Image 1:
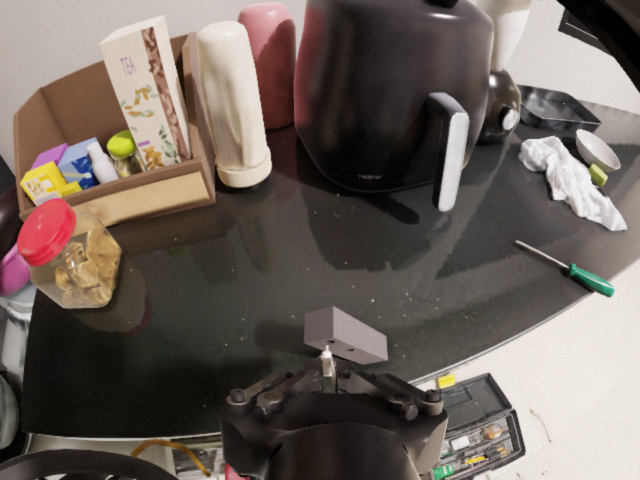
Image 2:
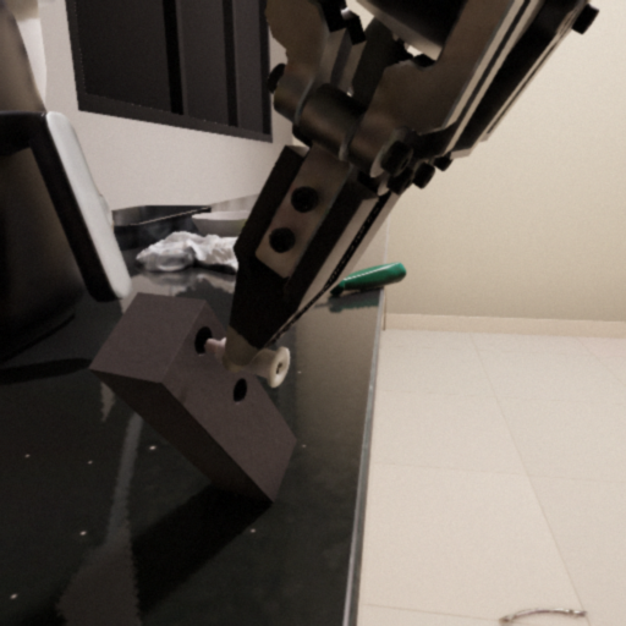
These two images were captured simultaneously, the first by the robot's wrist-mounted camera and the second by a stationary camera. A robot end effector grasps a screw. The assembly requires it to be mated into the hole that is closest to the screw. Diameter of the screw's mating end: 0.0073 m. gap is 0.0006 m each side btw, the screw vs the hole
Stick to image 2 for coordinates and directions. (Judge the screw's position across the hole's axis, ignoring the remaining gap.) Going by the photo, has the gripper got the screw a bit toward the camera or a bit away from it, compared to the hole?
A bit toward the camera, 2.0 mm.
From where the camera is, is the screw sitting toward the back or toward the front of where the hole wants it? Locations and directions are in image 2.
front
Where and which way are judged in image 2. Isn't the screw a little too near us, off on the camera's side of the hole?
Yes
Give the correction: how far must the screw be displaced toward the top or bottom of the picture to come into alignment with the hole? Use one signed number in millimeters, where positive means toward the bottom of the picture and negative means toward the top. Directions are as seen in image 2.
-0.8 mm
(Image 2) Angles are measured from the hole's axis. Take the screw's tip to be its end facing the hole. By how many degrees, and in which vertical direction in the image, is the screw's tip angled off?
8° up
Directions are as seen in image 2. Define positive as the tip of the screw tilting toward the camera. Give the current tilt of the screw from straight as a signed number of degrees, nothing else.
4
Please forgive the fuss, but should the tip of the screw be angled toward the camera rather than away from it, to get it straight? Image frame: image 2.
No
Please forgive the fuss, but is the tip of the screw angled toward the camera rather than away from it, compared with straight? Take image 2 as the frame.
Yes
